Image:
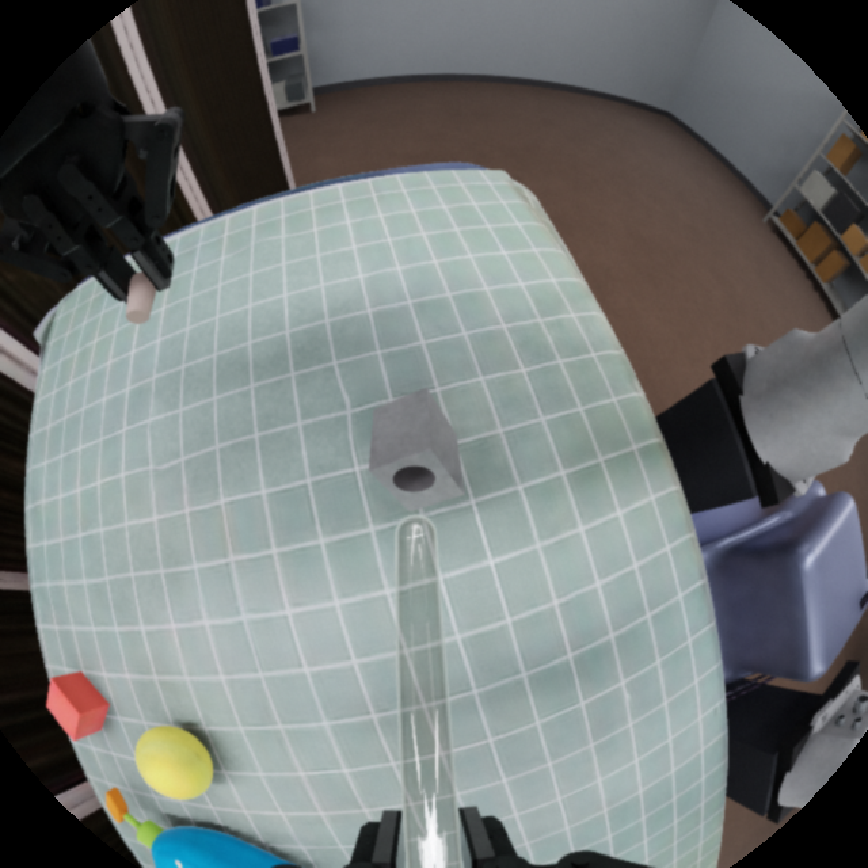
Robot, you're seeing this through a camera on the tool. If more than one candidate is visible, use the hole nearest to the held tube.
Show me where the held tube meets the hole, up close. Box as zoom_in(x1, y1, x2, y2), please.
zoom_in(290, 430, 500, 640)
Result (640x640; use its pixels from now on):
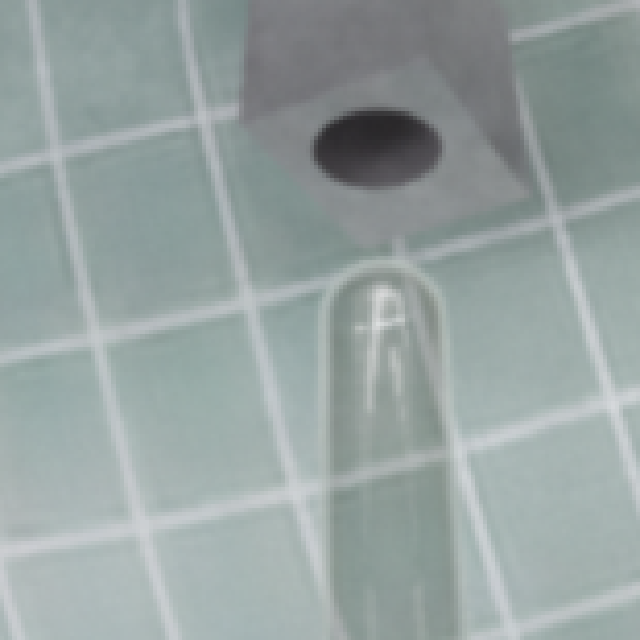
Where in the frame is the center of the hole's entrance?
(377, 150)
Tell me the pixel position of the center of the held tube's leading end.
(380, 267)
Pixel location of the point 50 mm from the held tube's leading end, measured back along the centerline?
(393, 584)
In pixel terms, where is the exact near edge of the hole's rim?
(376, 109)
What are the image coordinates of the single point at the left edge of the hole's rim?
(312, 152)
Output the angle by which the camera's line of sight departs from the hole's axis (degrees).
52 degrees
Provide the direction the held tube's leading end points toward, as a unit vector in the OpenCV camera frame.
[-0.06, -0.71, 0.71]
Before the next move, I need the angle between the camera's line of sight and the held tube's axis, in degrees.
58 degrees
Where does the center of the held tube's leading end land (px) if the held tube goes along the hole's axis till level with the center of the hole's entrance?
(377, 158)
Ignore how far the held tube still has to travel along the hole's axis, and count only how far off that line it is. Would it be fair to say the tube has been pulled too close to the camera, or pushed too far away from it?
pushed
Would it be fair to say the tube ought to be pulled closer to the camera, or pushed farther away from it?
pulled
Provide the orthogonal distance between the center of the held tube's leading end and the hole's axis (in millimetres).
2 mm
